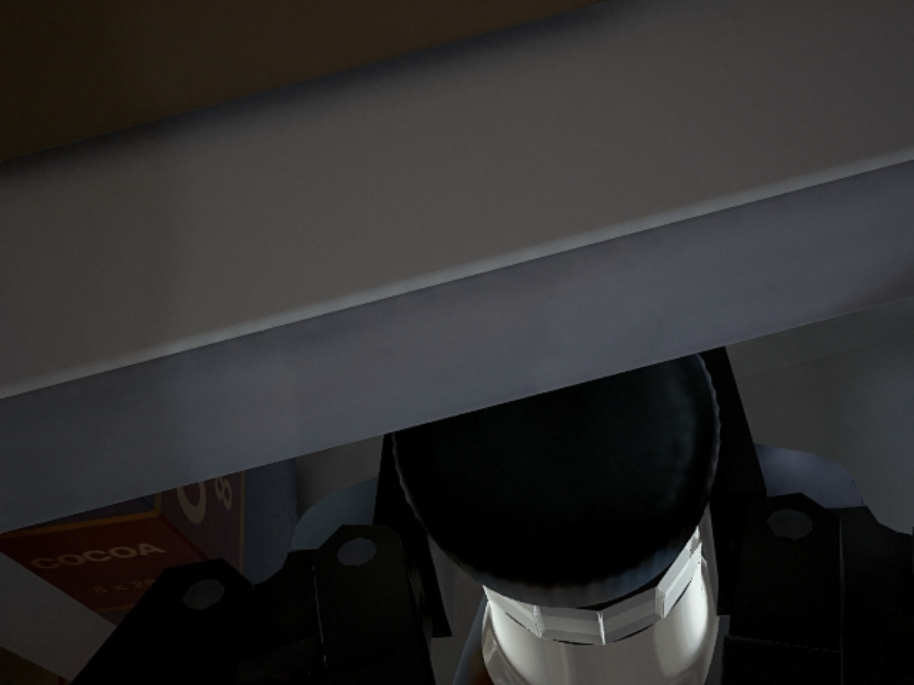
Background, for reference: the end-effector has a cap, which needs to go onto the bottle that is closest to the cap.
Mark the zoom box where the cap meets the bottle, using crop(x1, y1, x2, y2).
crop(380, 245, 820, 685)
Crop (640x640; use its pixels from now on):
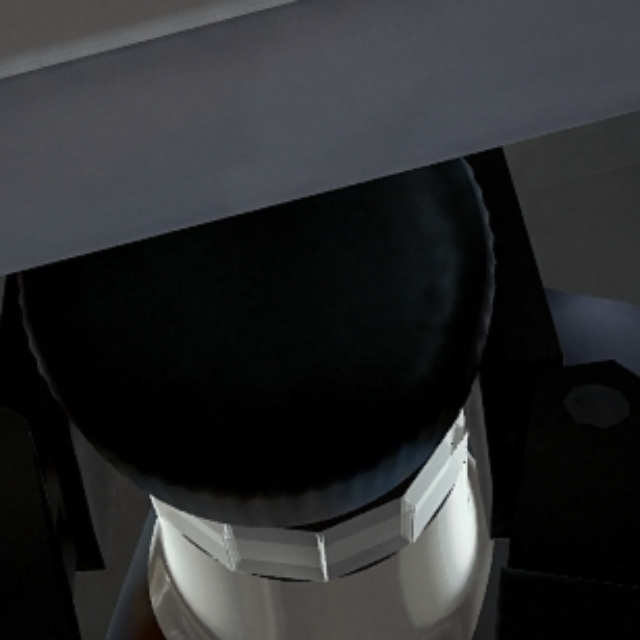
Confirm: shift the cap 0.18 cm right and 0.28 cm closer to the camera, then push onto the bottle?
No. Tilt the cap's top 8° farther from the camera, pivoting on its bottom. Then make that move, and slide it straight on.
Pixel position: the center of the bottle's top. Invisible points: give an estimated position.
(290, 368)
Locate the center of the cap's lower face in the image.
(262, 304)
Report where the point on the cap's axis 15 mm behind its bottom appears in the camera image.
(251, 253)
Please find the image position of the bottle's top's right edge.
(473, 342)
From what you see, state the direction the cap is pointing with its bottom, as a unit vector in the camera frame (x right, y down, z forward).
[0.15, 0.39, 0.91]
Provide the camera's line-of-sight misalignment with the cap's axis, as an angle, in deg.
17°
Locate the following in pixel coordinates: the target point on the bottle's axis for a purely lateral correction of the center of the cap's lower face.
(285, 329)
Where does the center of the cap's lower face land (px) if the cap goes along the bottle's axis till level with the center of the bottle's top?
(268, 344)
